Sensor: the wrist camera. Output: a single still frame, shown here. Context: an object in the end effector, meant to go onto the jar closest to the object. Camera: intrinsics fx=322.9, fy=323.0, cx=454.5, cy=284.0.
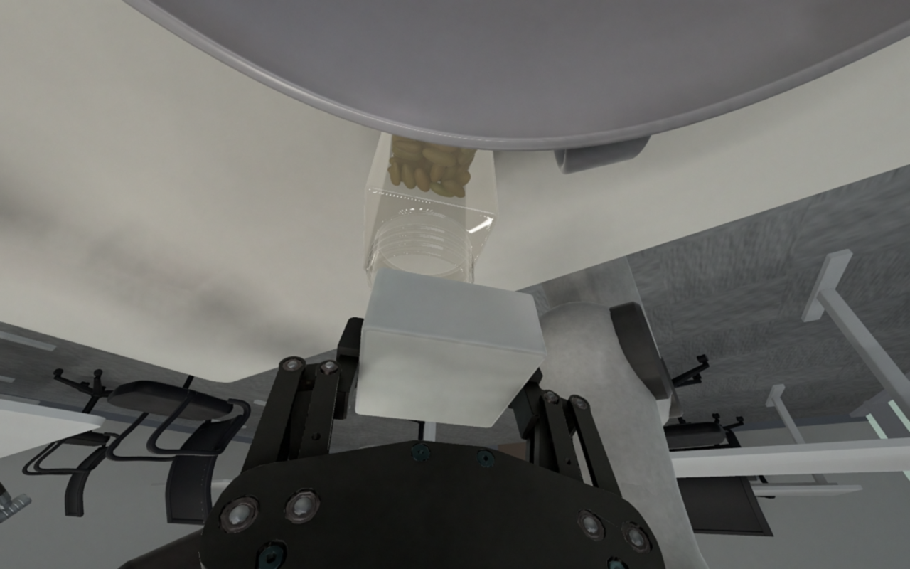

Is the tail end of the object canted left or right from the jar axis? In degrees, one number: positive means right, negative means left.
0
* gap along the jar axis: 18.8 mm
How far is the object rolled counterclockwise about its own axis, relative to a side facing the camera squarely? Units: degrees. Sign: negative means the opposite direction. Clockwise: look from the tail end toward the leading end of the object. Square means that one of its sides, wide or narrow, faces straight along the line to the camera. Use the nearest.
-11
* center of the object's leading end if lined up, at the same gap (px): [415, 325]
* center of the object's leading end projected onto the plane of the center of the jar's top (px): [443, 292]
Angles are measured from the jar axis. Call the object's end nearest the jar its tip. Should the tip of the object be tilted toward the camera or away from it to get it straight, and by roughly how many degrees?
Toward the camera, 11°
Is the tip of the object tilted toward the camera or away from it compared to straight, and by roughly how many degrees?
Away from the camera, 11°
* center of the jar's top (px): [419, 287]
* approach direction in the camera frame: [0.02, -0.81, 0.58]
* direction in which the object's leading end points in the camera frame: [0.00, -0.69, 0.72]
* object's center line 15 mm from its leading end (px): [440, 361]
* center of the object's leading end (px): [442, 330]
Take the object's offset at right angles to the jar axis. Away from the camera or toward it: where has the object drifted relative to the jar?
Away from it
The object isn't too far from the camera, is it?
Yes, it is.
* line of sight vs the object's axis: 52°
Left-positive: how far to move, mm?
10.7 mm
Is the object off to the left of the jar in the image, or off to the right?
It's off to the right.
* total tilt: 11°
